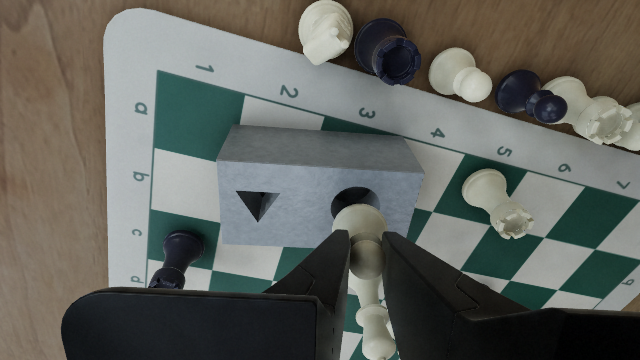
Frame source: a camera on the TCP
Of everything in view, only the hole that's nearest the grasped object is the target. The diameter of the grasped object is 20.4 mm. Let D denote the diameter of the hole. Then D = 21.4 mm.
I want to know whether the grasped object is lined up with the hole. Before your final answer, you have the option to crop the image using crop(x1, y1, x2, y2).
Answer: crop(190, 100, 450, 360)
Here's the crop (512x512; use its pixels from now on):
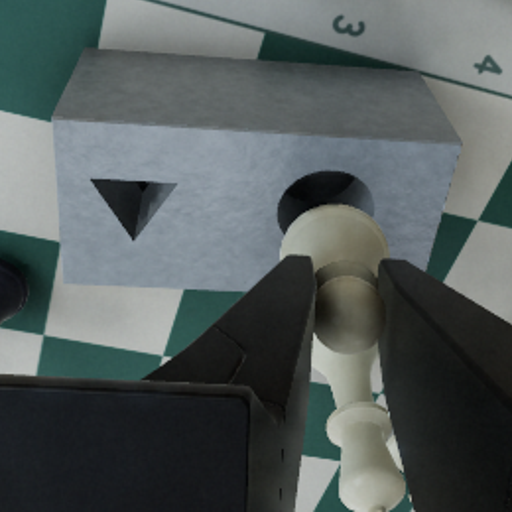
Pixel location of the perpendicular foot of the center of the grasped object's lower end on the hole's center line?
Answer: x=338, y=268
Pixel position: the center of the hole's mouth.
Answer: x=325, y=212
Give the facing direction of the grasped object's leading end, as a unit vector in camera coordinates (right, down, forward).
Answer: [0.03, -0.21, 0.98]
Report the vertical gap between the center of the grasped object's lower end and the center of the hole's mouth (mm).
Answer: 18.7 mm
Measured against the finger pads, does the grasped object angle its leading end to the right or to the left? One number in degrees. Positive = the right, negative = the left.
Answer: 0
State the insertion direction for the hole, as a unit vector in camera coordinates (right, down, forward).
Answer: [-0.04, -0.51, 0.86]
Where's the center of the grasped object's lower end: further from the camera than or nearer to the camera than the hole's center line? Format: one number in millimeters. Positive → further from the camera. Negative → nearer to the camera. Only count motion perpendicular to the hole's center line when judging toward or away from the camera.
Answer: -3.7
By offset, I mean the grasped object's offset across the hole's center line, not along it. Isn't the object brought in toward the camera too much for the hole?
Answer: Yes
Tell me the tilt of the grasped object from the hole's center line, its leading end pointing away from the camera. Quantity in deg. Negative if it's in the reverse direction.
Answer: 19
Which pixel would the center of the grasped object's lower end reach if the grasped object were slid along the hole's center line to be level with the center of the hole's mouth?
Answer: x=321, y=198
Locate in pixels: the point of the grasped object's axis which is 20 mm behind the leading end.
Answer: x=343, y=296
